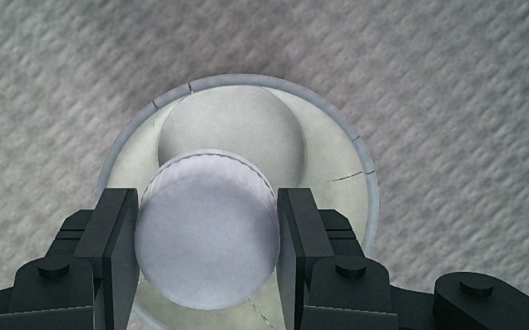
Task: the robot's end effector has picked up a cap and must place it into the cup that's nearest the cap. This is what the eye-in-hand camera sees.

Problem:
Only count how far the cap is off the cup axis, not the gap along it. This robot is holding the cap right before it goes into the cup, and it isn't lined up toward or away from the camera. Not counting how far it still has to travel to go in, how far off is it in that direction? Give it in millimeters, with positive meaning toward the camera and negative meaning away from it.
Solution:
+5.7 mm

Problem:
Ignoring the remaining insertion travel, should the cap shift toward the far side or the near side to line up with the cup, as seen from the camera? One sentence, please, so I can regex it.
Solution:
It should shift toward the far side.

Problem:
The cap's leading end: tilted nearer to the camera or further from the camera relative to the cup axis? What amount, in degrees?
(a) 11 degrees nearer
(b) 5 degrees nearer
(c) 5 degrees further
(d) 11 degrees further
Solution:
b

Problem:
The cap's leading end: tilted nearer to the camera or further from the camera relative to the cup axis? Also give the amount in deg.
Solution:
Nearer, 5 degrees

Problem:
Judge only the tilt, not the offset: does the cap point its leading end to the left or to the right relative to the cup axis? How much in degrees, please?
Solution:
Right, 1 degree

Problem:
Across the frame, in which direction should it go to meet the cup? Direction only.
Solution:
right

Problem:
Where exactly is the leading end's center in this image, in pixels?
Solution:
(208, 213)

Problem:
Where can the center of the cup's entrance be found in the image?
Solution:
(239, 220)

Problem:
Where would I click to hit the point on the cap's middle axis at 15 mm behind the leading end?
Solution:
(207, 240)

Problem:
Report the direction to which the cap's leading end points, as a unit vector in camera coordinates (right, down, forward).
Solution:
[0.00, -0.27, 0.96]

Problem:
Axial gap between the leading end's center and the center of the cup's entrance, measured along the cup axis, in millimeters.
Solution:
11.6 mm

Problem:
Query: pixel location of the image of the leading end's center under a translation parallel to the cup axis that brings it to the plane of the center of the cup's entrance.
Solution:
(209, 199)

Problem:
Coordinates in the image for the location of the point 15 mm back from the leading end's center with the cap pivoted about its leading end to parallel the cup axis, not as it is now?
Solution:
(208, 234)

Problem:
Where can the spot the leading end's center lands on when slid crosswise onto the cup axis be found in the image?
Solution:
(241, 235)
